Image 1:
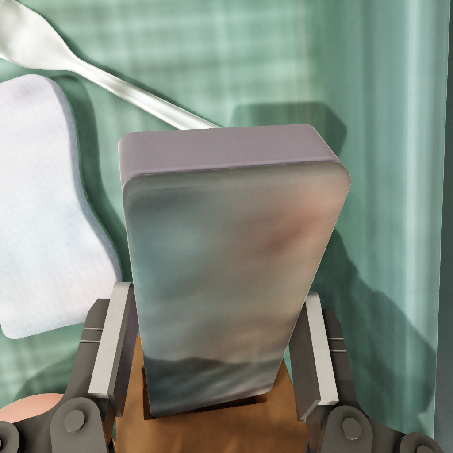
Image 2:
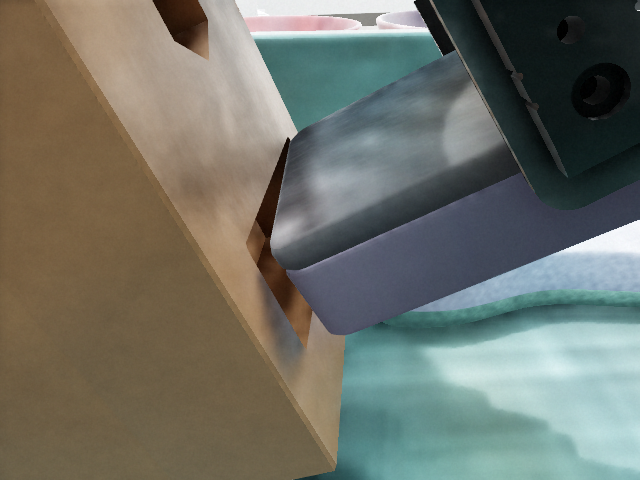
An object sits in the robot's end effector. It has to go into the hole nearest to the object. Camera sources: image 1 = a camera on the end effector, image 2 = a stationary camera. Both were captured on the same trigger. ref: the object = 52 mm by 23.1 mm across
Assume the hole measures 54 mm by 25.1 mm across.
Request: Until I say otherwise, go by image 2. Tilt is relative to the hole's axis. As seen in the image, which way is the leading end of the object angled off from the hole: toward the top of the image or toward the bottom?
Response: bottom

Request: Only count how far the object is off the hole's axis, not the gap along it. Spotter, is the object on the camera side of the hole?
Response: Yes
